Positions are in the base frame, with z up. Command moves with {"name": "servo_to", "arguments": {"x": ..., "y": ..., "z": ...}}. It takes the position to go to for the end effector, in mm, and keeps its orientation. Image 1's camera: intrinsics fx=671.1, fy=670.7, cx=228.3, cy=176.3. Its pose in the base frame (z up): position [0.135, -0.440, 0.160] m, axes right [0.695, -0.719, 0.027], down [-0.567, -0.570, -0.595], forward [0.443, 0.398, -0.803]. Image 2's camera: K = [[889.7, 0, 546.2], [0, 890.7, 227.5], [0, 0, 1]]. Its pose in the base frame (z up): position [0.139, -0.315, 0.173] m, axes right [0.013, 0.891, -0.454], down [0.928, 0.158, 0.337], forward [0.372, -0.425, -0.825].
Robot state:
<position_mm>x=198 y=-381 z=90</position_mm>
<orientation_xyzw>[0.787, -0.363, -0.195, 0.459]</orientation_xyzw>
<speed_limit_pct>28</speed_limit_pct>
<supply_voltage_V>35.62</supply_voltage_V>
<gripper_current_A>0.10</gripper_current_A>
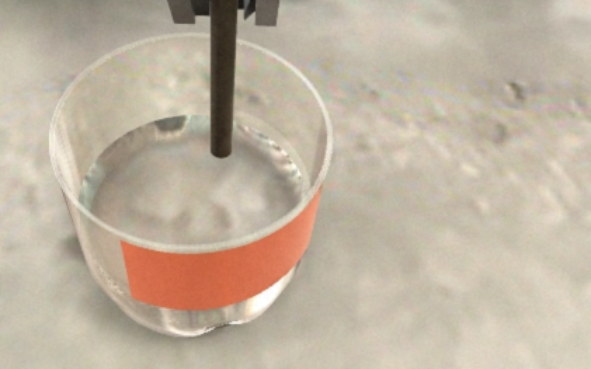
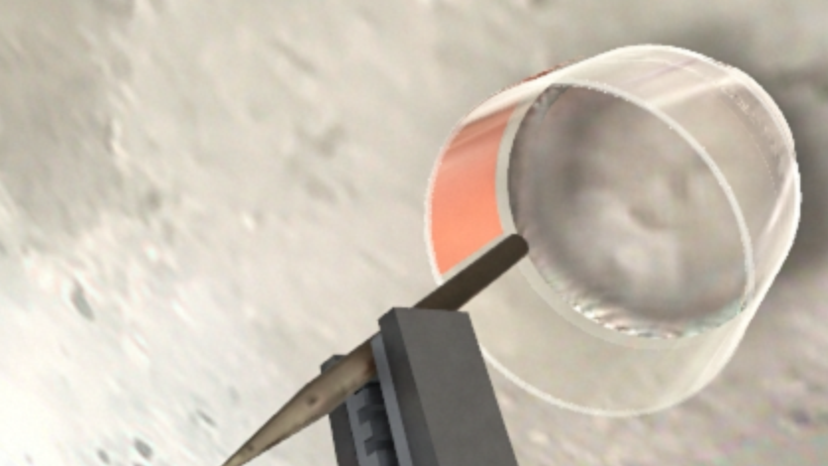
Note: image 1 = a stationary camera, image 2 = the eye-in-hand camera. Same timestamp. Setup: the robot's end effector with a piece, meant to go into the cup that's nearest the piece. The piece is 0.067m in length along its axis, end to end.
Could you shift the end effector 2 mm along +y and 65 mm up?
{"name": "servo_to", "arguments": {"x": 198, "y": -379, "z": 155}}
